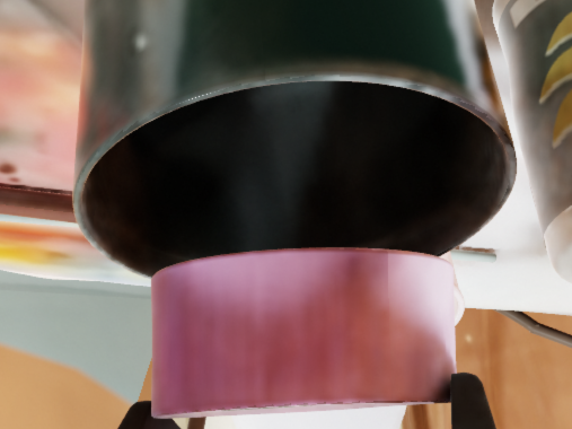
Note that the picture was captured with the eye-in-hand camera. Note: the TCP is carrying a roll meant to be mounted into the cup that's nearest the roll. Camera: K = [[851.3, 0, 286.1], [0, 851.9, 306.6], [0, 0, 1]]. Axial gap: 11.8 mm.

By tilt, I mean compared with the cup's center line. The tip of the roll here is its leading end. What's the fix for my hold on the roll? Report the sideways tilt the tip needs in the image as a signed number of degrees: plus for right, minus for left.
-3°
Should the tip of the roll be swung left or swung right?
It should be swung left.
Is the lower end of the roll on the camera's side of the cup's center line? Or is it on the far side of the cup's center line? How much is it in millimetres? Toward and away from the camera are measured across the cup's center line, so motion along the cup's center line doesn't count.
camera's side, 2.6 mm
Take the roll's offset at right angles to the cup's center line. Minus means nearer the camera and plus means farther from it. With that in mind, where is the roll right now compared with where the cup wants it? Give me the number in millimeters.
-2.6 mm
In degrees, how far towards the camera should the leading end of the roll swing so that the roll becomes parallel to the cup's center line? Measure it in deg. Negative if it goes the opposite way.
-14
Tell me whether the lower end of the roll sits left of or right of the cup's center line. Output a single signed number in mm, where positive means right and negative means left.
-0.3
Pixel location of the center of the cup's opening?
(296,211)
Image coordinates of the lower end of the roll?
(300,276)
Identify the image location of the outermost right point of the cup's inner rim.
(506,190)
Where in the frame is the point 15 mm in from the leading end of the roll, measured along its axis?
(305,382)
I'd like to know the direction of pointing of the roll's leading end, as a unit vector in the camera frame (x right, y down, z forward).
[-0.04, -0.99, 0.14]
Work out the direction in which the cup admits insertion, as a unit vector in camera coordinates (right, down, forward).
[-0.08, -0.93, 0.37]
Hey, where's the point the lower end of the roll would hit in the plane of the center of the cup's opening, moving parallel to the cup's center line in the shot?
(293,203)
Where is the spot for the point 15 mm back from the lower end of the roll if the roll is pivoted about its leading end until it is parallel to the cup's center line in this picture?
(310,377)
